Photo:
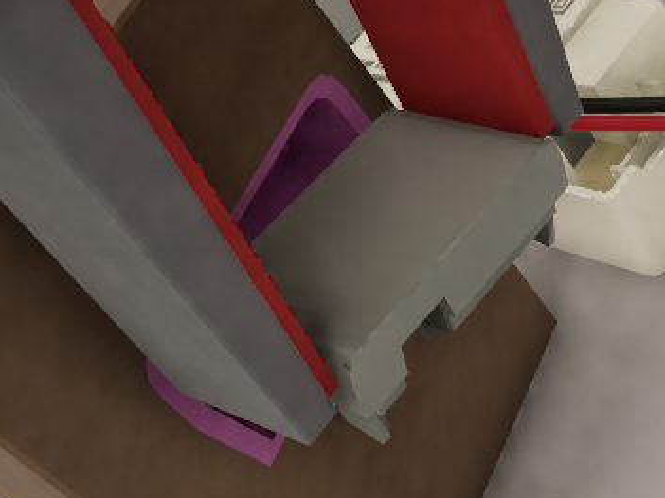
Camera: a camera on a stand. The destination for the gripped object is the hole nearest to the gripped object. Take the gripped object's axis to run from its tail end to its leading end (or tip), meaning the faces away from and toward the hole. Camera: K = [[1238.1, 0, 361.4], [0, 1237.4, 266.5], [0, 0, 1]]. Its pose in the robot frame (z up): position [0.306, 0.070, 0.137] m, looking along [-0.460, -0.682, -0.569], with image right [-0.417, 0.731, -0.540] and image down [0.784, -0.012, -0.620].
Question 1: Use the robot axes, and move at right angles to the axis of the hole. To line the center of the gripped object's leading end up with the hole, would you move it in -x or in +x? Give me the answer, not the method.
+x
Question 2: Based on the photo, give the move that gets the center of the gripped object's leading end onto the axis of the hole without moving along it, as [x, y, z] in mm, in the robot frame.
[1.1, 0.0, -2.7]
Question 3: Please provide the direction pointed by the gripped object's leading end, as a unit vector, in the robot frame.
[-0.18, -0.97, 0.18]
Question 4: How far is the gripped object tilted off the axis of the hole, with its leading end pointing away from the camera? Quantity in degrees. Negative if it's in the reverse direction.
-2
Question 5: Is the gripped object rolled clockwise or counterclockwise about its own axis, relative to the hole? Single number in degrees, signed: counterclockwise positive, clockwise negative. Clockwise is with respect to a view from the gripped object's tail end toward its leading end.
-10
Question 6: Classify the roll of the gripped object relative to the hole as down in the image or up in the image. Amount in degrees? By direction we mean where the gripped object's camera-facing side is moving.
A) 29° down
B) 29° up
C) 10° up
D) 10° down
C
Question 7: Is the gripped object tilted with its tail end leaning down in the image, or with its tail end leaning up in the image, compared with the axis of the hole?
Down
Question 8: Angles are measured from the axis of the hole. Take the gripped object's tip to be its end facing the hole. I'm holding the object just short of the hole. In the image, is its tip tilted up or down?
Up
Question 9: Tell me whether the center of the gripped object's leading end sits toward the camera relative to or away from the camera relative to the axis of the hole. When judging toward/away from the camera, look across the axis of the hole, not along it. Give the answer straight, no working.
Toward
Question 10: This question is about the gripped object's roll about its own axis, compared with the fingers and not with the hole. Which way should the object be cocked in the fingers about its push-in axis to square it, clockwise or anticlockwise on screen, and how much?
anticlockwise, 3°
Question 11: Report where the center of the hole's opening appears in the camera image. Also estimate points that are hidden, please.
[293, 266]
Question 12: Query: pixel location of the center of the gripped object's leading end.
[321, 245]
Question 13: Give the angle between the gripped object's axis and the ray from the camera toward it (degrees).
48°
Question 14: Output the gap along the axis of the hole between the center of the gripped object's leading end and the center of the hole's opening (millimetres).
7 mm
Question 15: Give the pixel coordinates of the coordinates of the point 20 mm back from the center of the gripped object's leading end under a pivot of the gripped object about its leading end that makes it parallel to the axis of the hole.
[444, 241]
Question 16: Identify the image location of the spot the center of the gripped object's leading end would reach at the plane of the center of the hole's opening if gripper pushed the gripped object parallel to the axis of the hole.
[284, 247]
